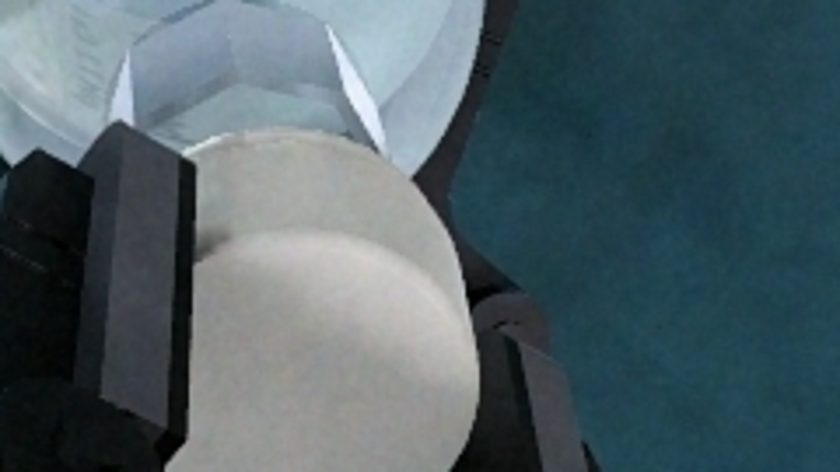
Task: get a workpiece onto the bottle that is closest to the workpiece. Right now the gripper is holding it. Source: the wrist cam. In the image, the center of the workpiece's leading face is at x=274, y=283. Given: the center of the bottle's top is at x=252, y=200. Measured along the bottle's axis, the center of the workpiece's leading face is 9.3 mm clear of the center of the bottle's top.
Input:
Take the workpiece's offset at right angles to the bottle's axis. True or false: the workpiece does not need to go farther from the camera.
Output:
True
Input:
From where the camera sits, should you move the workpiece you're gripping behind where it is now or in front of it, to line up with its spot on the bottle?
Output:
In front
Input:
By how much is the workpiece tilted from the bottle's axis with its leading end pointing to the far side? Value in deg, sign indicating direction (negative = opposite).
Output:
0.6
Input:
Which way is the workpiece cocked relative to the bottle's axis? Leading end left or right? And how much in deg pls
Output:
Right, 1.2°
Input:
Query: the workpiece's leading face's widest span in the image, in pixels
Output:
353 px
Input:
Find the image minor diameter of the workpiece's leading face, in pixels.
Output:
303 px
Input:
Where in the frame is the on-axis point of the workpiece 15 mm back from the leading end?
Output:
x=288, y=377
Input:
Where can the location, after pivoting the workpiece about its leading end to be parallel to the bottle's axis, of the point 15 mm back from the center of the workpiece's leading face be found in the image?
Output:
x=292, y=378
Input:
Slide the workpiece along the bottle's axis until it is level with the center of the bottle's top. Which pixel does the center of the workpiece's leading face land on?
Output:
x=263, y=230
